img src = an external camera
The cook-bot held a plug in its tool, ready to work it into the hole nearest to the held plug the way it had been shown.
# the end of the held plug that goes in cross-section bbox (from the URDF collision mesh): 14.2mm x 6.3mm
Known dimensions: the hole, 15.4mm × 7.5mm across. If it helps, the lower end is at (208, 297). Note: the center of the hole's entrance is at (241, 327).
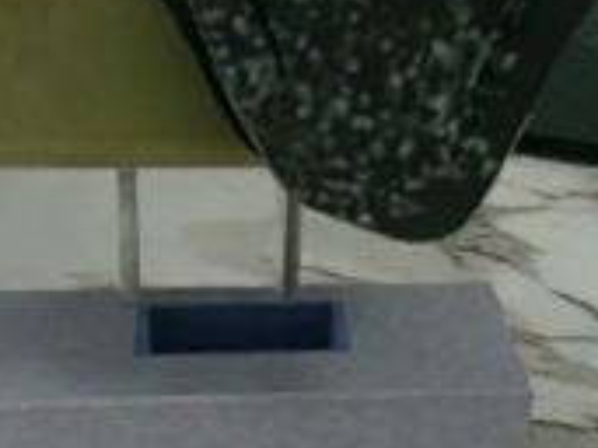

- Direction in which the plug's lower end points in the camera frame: [-0.07, 0.85, 0.53]
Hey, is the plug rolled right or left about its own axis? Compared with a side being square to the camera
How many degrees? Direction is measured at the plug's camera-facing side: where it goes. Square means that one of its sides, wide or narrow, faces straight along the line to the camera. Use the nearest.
4 degrees right
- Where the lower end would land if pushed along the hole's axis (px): (209, 314)
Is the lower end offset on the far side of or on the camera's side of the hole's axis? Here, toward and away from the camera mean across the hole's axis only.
Far side
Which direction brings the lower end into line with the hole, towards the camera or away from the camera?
Towards
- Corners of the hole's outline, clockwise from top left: (148, 306), (331, 303), (338, 349), (144, 354)
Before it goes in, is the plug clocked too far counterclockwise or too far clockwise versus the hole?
counterclockwise
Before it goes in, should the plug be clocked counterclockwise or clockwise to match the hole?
clockwise
